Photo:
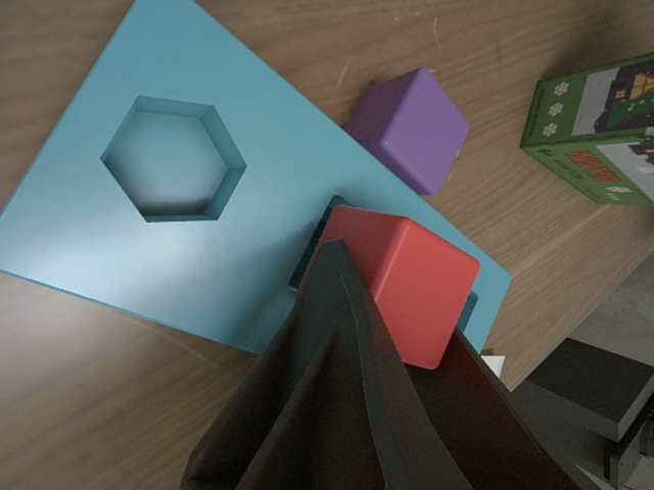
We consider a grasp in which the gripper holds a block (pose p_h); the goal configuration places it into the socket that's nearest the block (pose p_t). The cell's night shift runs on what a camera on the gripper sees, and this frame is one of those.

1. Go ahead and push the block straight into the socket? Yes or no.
No. Tilt the block's rear end 3° up in the image, pivoting on its leading end. Twist it 5° clockwise, as seen from its rear end. Move the block 2.5 mm up in the image. Then push it straight in.
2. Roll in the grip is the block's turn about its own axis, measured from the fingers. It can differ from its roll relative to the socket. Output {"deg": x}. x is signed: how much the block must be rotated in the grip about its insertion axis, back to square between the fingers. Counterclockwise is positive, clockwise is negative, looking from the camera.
{"deg": -2}
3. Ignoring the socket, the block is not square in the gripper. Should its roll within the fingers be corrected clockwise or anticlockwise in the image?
Clockwise
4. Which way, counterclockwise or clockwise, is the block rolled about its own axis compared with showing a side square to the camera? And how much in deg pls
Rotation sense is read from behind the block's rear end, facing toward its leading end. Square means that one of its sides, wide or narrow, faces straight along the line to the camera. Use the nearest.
counterclockwise, 1°
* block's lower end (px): (351, 268)
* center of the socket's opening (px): (348, 260)
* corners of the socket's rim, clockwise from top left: (334, 192), (400, 238), (360, 322), (285, 287)
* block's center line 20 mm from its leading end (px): (381, 282)
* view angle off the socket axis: 37°
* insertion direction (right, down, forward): [-0.52, -0.15, 0.84]
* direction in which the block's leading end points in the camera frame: [-0.49, -0.19, 0.85]
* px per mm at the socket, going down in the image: 2.4
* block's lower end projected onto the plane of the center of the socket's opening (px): (346, 266)
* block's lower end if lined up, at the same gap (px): (353, 262)
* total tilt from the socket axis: 3°
